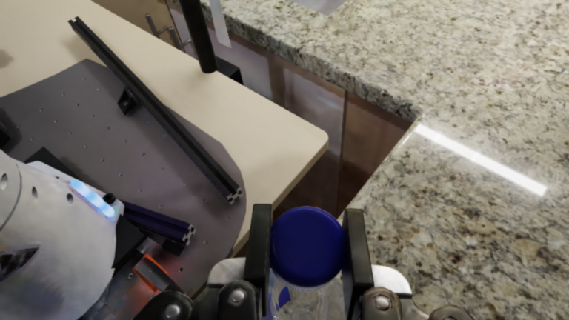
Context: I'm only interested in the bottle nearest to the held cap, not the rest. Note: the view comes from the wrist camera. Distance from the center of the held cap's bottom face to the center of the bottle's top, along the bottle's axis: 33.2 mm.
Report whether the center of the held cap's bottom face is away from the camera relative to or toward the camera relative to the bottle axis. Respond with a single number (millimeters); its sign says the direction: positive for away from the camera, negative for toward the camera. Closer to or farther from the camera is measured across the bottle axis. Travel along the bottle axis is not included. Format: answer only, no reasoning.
7

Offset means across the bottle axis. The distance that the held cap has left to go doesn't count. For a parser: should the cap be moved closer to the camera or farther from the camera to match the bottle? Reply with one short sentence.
It should be moved closer to the camera.

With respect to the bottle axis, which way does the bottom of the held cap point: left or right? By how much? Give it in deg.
4° left

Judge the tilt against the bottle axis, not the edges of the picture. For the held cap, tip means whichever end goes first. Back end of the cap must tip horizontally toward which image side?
Left

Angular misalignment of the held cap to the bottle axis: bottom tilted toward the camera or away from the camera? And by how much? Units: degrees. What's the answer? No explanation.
10° away

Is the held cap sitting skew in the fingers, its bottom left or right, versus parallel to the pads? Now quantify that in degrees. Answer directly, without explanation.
0°
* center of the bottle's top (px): [297, 293]
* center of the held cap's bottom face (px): [304, 254]
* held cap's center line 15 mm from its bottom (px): [306, 247]
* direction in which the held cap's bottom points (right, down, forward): [0.00, 0.42, 0.91]
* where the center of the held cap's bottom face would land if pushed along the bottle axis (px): [306, 277]
